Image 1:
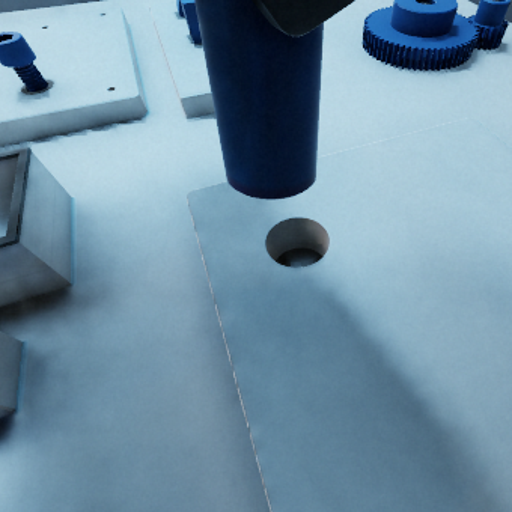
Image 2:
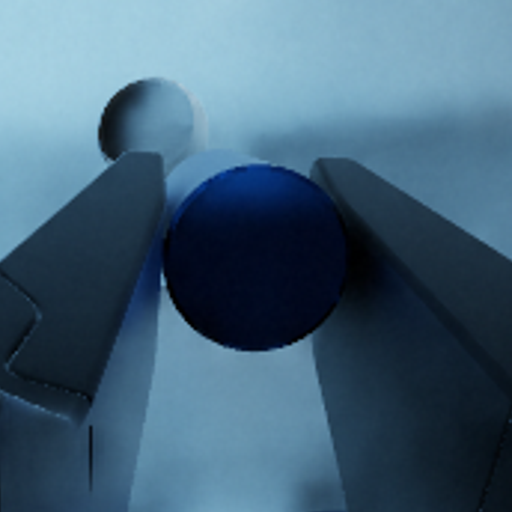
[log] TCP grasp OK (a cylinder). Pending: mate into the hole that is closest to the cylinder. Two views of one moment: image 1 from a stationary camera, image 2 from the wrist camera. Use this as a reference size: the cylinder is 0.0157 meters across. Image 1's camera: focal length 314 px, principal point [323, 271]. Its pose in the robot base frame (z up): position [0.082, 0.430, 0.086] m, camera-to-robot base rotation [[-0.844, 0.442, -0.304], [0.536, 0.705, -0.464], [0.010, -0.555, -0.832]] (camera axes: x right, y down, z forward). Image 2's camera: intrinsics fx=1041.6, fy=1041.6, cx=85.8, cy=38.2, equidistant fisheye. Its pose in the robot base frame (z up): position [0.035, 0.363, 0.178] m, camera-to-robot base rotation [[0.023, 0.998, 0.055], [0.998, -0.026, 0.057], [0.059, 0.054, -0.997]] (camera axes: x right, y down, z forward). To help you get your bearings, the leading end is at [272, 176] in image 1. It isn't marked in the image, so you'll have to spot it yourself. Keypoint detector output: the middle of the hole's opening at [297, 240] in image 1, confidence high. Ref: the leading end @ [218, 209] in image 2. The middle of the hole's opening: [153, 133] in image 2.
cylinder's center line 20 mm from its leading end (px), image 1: [263, 39]
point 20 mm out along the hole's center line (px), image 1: [292, 180]
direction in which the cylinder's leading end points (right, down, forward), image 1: [-0.06, 0.69, 0.72]
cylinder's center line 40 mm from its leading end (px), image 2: [247, 246]
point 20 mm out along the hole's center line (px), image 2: [172, 154]
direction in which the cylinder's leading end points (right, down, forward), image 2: [0.06, 0.08, 1.00]
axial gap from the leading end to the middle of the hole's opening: 27 mm
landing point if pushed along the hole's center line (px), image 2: [186, 171]
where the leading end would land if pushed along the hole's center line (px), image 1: [286, 264]
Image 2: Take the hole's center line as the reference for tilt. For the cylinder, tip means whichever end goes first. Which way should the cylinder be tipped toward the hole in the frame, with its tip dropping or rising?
rising
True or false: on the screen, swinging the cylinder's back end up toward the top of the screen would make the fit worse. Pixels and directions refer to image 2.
True
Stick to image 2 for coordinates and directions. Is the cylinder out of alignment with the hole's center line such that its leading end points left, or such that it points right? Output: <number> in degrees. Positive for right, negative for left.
7
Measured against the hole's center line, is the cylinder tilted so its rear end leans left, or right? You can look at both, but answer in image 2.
left
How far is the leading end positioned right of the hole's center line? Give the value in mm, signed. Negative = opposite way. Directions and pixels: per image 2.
5
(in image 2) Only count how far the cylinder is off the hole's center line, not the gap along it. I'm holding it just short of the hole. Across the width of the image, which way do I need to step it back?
To the left.
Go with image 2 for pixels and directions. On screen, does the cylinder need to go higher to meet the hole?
Yes
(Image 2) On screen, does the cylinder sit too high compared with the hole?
No
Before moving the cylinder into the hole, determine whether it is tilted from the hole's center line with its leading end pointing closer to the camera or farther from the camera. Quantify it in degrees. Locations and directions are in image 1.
closer, 9 degrees
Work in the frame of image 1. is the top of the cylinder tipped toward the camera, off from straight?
no
